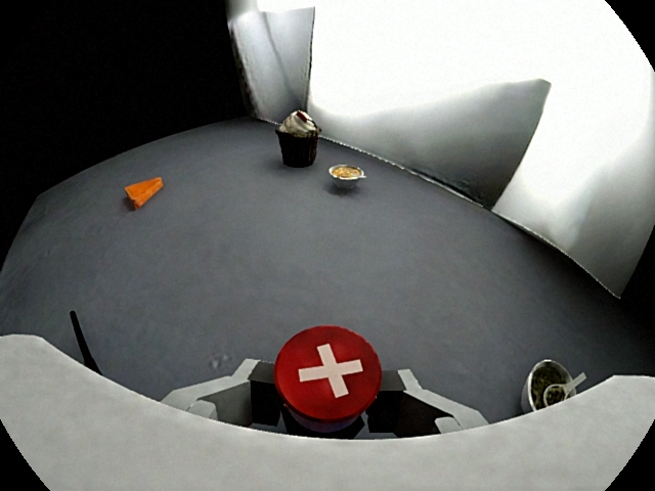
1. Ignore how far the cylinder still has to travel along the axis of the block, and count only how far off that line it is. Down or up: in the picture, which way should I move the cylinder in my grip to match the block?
down

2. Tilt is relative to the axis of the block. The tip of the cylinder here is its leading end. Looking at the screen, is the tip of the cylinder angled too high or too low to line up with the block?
Too high

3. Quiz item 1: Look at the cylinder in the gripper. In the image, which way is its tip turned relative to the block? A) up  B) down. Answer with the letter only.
A

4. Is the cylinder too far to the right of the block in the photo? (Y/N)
Y

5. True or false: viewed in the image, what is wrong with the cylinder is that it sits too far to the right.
True
